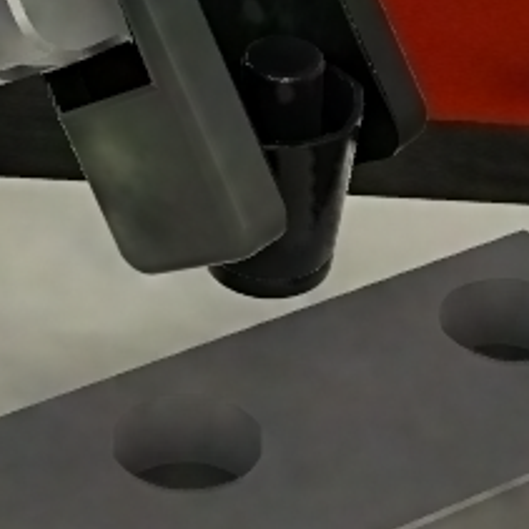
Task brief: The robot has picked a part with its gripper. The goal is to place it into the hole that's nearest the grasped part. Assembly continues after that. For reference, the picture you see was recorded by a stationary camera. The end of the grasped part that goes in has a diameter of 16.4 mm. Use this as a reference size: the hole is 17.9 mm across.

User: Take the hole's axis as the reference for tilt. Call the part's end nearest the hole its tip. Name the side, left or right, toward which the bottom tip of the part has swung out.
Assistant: left
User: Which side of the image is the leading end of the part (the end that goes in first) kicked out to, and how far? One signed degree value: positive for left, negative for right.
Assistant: 1.7°
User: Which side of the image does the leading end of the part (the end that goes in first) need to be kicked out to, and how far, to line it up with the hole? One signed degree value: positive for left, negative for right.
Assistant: -1.7°
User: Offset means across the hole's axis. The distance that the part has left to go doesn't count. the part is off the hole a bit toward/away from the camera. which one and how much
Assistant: away, 9.6 mm
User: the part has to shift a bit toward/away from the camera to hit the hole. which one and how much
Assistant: toward, 9.6 mm
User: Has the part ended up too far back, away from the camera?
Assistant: Yes
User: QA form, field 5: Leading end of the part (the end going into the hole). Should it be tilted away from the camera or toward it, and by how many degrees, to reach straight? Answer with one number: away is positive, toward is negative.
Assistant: -5.0°
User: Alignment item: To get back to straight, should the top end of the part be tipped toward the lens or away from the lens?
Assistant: The top end should be tipped 5.0° away from the lens.
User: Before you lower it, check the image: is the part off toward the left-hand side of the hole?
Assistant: No
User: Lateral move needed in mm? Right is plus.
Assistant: -8.7 mm
